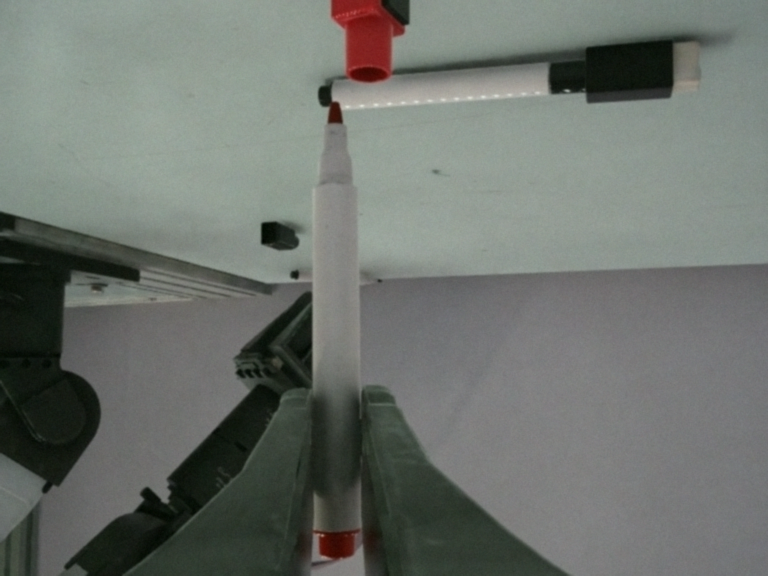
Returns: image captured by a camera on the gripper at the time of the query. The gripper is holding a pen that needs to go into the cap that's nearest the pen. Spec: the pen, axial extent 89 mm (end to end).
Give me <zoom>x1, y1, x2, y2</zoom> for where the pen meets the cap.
<zoom>240, 30, 460, 250</zoom>
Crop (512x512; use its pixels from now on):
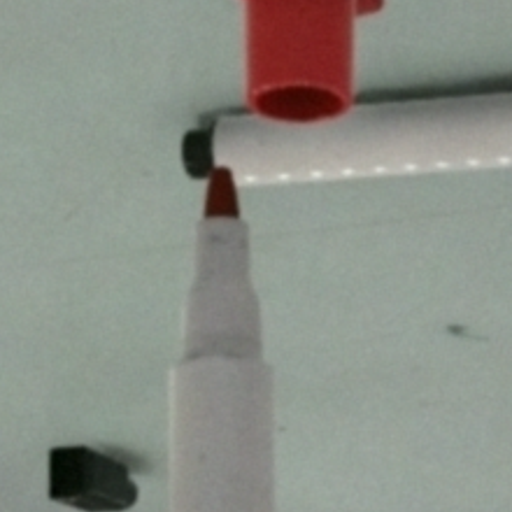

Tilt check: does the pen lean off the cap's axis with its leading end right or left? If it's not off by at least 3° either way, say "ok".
ok

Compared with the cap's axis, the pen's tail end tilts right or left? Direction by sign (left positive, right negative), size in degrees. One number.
-1

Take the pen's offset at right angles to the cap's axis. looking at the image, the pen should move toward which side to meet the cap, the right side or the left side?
the right side

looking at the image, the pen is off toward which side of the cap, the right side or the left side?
the left side

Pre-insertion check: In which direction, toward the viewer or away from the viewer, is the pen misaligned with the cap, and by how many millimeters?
Away from the viewer, 6 mm

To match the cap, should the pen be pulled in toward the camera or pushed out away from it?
Pulled in

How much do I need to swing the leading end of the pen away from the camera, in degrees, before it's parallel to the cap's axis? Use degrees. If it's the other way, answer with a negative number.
-1

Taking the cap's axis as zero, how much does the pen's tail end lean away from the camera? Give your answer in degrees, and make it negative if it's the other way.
-1
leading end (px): (221, 168)
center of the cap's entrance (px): (299, 103)
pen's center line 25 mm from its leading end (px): (223, 447)
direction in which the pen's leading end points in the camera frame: [-0.01, -0.99, 0.14]
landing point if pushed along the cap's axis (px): (221, 127)
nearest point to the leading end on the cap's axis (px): (299, 145)
